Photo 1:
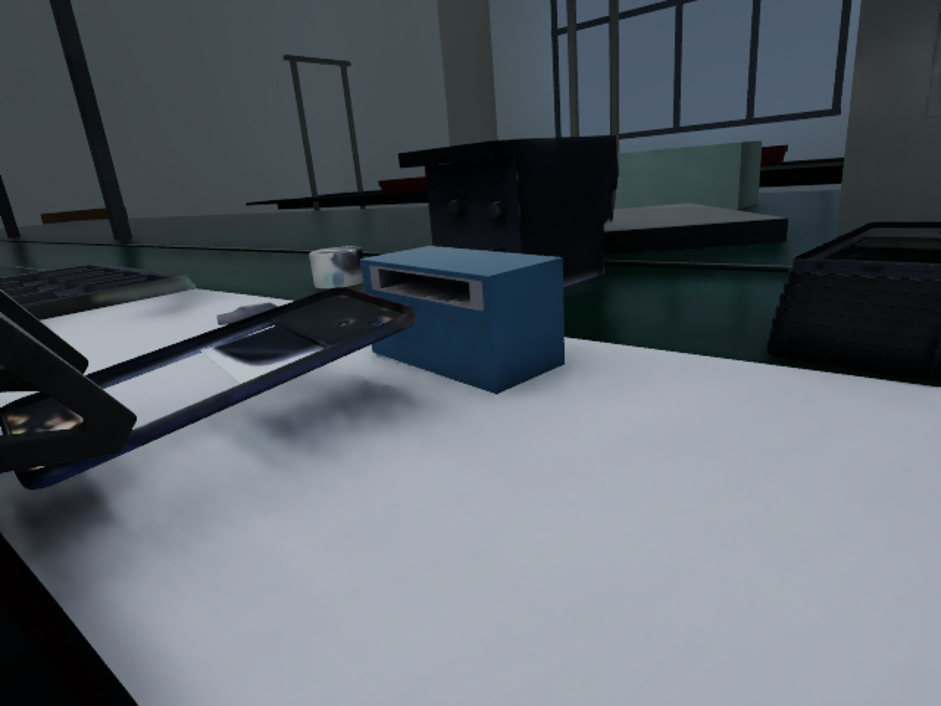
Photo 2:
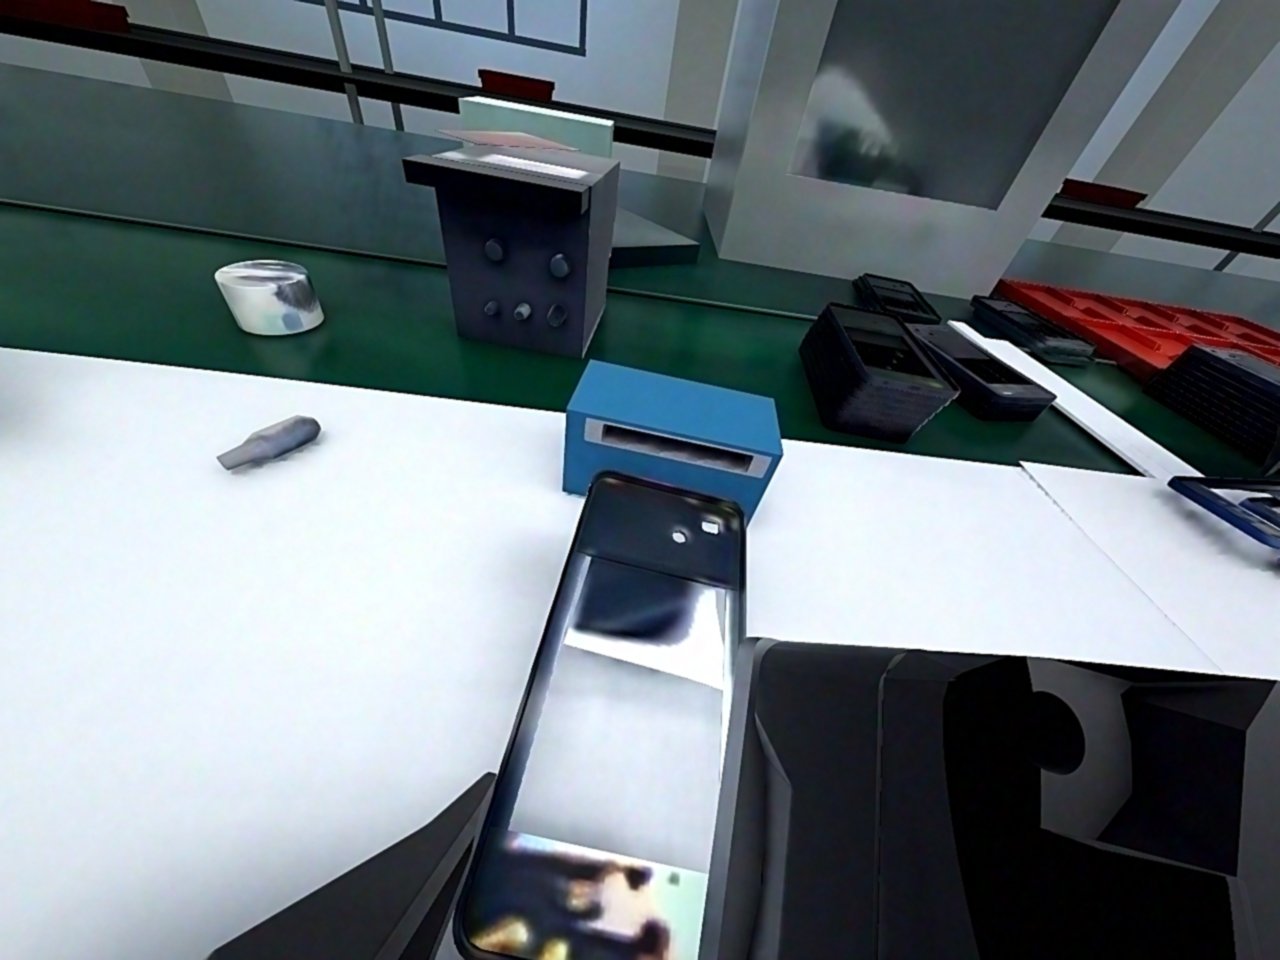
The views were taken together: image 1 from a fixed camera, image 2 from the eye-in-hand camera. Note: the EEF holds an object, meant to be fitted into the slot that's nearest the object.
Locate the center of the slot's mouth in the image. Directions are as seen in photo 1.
[420, 285]

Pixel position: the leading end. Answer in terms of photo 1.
[377, 301]

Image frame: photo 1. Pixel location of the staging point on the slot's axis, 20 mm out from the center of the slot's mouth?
[391, 292]

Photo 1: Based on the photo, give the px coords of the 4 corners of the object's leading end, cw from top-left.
[342, 286], [415, 307], [418, 320], [345, 297]

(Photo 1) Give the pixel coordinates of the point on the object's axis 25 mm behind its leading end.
[337, 317]

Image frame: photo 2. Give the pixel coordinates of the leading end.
[670, 488]

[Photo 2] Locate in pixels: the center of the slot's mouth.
[676, 448]

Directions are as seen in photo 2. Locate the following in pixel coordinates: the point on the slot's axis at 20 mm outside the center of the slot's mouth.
[673, 472]

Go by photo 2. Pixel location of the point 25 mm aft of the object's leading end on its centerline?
[664, 529]

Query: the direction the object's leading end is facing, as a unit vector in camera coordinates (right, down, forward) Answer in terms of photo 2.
[0.16, -0.73, 0.66]

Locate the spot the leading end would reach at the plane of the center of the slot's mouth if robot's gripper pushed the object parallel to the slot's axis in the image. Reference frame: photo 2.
[674, 452]

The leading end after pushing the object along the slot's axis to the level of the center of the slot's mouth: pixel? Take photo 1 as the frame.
[420, 291]

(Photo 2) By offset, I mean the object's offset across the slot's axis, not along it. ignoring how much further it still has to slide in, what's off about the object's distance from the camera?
it's too far

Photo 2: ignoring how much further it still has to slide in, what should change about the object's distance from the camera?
make it closer

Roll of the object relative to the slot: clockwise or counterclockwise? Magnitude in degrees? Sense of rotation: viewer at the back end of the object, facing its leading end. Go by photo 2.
clockwise, 3 deg

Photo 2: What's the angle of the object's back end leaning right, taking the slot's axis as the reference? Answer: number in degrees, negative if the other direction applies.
-1

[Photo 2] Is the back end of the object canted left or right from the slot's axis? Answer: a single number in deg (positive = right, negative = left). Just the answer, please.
-1

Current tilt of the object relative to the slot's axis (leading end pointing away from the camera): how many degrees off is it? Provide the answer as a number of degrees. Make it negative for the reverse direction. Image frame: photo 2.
-6

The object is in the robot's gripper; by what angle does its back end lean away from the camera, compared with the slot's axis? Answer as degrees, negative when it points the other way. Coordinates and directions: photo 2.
6
